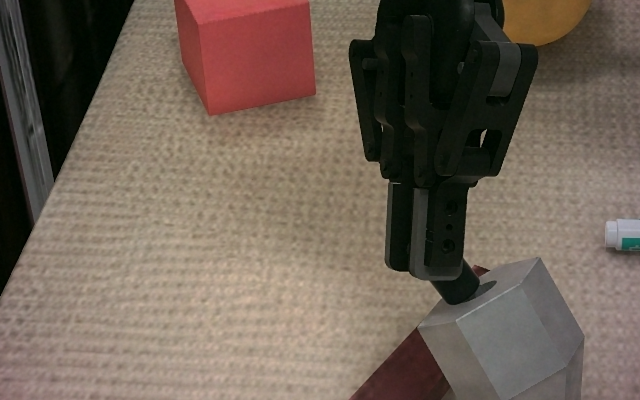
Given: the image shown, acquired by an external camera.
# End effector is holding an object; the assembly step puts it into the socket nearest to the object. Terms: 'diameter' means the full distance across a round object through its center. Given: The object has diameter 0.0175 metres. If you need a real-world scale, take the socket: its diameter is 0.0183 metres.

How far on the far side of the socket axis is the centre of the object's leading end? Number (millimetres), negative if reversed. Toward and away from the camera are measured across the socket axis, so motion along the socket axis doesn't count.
0.3
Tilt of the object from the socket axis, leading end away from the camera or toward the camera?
away
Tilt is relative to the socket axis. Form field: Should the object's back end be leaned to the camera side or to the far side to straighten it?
The back end should be leaned 12.2° to the far side.
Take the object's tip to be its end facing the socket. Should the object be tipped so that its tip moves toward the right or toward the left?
Its tip should move toward the left.
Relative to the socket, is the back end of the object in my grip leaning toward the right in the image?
No
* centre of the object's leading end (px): (464,292)
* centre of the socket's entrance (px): (477,291)
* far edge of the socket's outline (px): (475,287)
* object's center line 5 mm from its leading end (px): (457,284)
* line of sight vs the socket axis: 77.9°
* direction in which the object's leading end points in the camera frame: [0.59, 0.75, 0.30]
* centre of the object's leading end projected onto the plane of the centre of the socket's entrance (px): (467,297)
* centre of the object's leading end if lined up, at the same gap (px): (475,286)
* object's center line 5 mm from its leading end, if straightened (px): (458,282)
